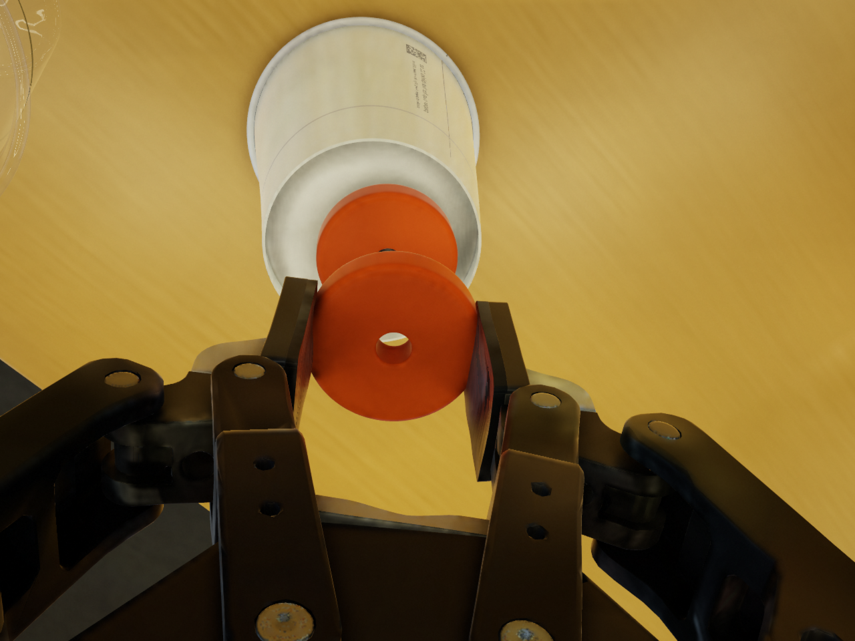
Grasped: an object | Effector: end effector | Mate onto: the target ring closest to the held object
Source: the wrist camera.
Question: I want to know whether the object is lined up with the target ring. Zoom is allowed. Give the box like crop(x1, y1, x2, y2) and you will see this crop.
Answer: crop(220, 60, 580, 420)
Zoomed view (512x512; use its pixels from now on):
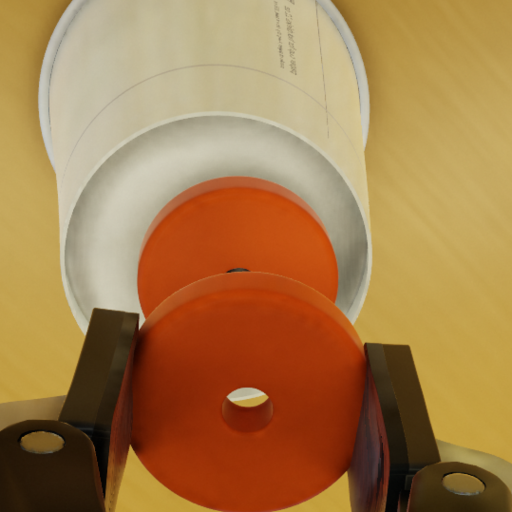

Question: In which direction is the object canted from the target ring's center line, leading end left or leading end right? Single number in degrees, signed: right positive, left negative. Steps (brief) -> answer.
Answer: Leading end at (248, 380)
10 mm back along its center line: (247, 411)
If it were straight, that would be at (251, 412)
The difference has a component of 4.0 px left
At about 6.81 px/mm, that's 4.0 / 6.81 = 0.6 mm
Its back end leans asin(0.6 / 10) = 3° that way, so its leading end points right
Answer: 3

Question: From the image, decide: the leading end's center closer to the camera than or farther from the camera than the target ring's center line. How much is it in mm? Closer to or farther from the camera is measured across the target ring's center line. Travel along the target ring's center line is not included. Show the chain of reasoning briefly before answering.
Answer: Leading end at (248, 380), target ring at (238, 287)
Gap along the axis ≈ 40.7 mm
Pushed straight on, it lands at (236, 278)
Its miss has a component of 9.8 px closer to the camera
Scale that way ≈ 5.0 px/mm
Offset = 9.8 / 5.0 = 2.0 mm
Answer: closer, 2.0 mm

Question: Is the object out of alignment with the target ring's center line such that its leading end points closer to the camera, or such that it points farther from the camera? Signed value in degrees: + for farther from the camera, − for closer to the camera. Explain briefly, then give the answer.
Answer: If it were straight, the object would be seen about 28° from end-on
It's seen about 27° from end-on
Its back end leans 28 - 27 = 1° closer to the camera, so its leading end points farther from the camera
Answer: 1

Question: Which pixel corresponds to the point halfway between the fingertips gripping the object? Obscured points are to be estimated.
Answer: (247, 385)

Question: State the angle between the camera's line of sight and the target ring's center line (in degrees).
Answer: 23°

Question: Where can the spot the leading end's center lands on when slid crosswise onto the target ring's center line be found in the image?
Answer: (250, 391)
